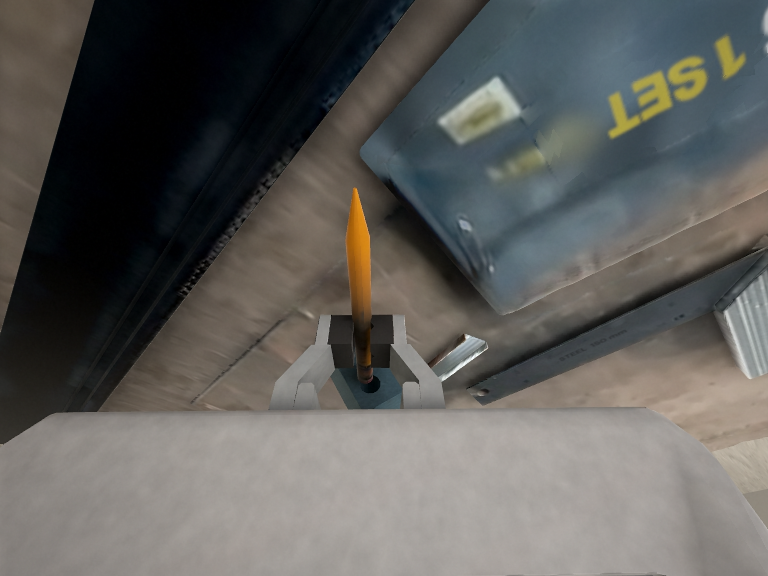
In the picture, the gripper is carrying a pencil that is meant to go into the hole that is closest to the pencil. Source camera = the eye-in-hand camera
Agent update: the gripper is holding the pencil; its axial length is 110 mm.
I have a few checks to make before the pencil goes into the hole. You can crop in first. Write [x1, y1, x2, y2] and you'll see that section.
[310, 320, 410, 420]
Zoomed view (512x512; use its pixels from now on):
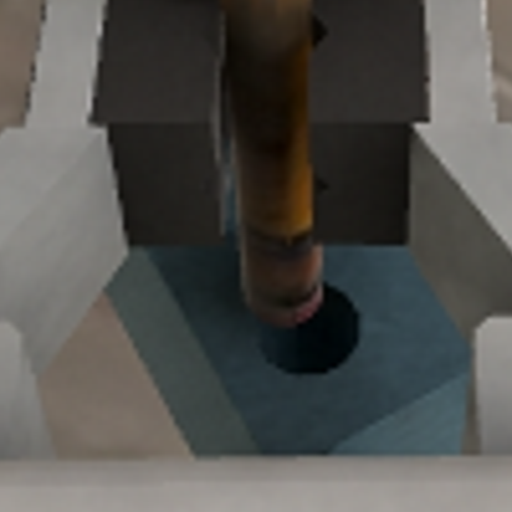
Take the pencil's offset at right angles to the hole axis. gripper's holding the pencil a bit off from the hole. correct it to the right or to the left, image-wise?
to the right
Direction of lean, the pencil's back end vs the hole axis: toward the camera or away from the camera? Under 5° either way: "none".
none
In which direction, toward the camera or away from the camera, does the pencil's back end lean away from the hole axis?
Toward
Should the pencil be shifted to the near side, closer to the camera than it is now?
Yes
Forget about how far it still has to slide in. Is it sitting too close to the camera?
No
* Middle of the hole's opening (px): [307, 327]
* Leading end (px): [284, 299]
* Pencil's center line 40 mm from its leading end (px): [271, 68]
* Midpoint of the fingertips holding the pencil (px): [271, 6]
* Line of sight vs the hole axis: 31.9°
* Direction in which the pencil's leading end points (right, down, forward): [-0.01, 0.71, 0.70]
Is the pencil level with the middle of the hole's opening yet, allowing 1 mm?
Yes
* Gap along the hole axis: 0.5 mm
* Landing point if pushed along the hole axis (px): [284, 302]
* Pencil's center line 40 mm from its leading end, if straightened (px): [268, 47]
